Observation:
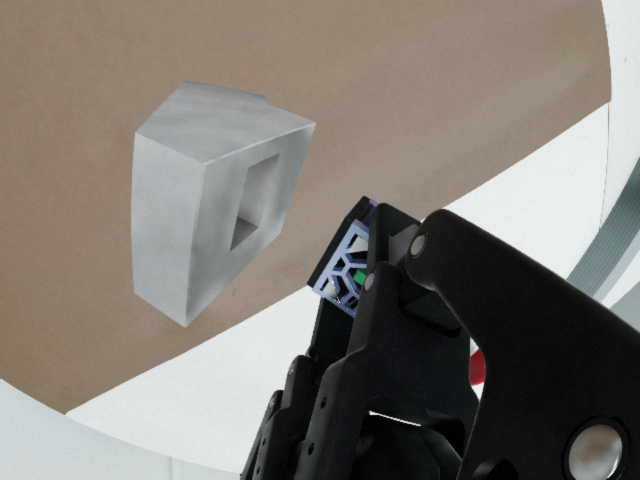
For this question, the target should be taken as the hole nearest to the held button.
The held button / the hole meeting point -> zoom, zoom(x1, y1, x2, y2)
zoom(160, 100, 410, 350)
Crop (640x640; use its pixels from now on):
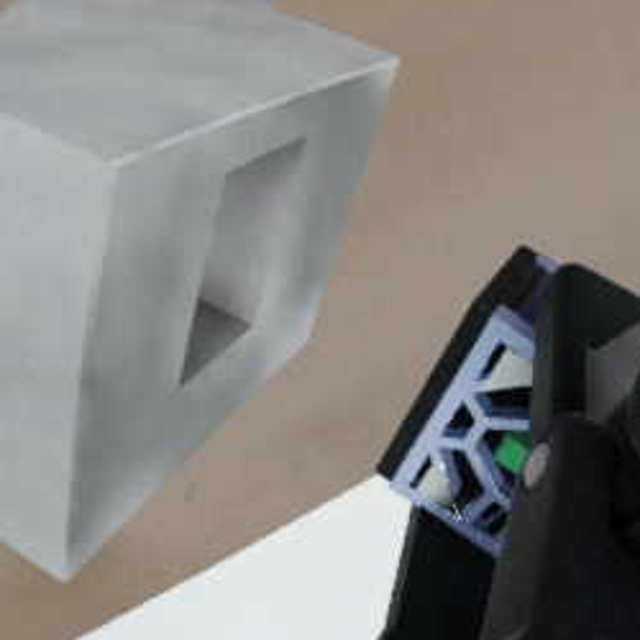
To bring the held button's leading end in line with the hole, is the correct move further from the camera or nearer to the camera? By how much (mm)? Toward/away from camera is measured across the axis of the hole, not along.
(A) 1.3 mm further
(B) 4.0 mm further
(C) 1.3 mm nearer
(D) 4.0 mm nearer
D
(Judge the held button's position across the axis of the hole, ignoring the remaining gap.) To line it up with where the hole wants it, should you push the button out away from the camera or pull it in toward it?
Pull in
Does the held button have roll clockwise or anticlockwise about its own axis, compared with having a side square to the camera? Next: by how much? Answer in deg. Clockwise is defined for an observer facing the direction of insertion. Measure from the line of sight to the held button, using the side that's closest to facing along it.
34.9 degrees anticlockwise
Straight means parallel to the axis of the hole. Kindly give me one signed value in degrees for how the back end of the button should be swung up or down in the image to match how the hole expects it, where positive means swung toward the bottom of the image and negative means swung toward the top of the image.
-7.3°
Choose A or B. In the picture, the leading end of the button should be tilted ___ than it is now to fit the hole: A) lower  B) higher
A
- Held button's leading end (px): [446, 358]
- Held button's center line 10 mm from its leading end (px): [503, 395]
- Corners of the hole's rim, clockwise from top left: [226, 172], [308, 133], [254, 325], [177, 390]
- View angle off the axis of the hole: 69.8 degrees
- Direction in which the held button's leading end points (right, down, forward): [-0.83, -0.55, 0.11]
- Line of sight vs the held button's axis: 86.0 degrees
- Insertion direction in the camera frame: [-0.89, -0.44, 0.12]
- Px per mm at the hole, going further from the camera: 2.3
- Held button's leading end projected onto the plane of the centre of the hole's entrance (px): [250, 263]
